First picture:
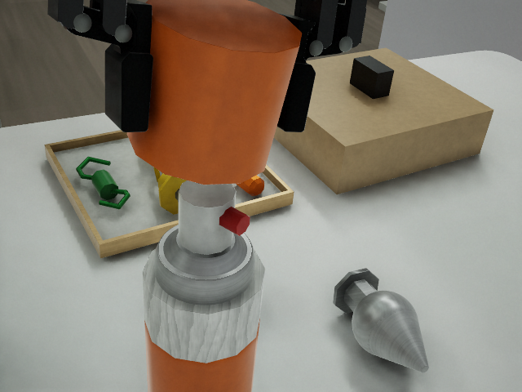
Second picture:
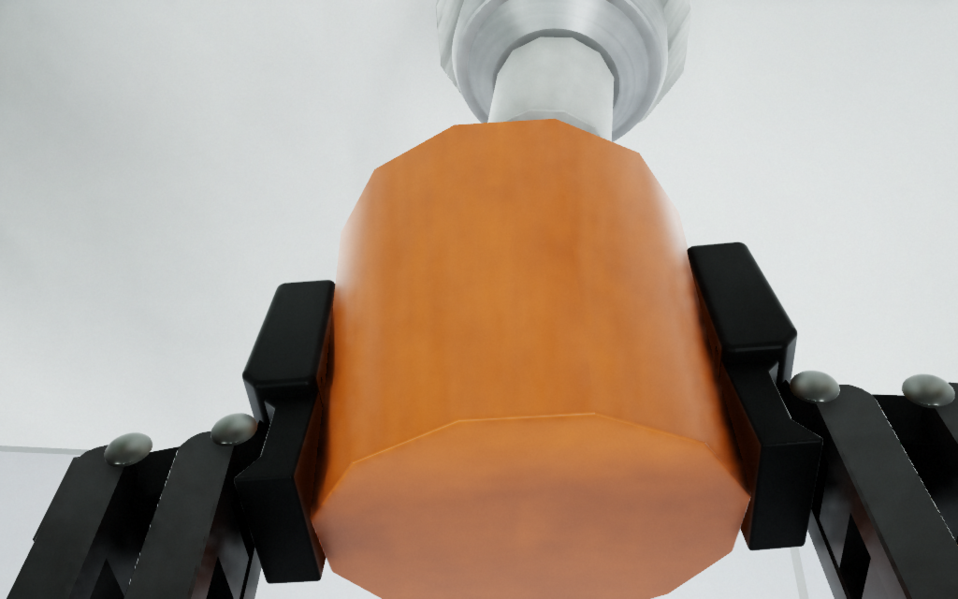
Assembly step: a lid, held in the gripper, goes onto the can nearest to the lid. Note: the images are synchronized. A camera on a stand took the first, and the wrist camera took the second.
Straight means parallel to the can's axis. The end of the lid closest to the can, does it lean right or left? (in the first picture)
It leans left.
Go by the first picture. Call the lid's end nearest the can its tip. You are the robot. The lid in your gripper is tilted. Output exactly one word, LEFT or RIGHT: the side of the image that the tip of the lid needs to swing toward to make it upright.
RIGHT
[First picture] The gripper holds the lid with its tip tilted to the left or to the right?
The tip is tilted to the left.
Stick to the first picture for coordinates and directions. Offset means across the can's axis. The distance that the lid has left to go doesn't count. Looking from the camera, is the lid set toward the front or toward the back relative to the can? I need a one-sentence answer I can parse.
It is set toward the front.
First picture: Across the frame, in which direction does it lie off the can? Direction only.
left
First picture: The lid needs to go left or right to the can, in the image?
Right
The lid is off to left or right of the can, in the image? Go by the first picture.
Left
